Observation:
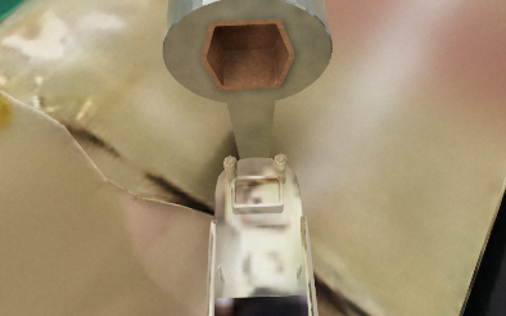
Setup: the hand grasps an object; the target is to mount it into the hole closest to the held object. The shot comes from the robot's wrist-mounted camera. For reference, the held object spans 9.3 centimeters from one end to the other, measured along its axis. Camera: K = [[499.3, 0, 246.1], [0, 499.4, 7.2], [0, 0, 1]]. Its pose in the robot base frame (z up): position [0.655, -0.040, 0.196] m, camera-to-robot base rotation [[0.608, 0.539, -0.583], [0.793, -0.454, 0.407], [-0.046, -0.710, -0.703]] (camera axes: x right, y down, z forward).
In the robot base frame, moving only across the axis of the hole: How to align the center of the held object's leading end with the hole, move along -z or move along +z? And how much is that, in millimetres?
+z, 22.0 mm
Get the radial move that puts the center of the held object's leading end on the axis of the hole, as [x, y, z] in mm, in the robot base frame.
[-0.8, -1.1, 22.0]
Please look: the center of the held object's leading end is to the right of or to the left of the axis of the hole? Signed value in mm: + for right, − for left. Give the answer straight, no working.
1.7
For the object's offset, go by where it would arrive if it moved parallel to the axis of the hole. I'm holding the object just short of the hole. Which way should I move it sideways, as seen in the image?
Left.
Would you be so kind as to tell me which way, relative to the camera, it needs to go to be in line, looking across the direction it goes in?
Toward the camera
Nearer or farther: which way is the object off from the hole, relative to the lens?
Farther
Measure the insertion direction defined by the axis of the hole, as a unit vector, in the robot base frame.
[-0.81, 0.59, 0.00]
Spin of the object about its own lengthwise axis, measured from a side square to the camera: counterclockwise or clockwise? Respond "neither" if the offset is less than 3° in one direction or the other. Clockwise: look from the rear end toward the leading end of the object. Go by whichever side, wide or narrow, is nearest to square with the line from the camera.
neither
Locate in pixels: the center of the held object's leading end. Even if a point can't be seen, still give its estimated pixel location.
(256, 158)
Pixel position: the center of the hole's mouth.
(247, 57)
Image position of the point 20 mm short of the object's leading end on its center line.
(258, 216)
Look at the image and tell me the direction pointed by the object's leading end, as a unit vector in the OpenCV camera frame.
[-0.02, -0.72, 0.69]
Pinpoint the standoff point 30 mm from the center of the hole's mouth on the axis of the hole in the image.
(249, 130)
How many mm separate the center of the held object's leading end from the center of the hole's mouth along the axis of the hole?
27.5 mm
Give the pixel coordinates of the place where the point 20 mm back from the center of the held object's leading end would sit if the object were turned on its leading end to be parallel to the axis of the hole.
(258, 215)
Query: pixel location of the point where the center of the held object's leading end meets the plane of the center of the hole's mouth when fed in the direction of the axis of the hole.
(253, 93)
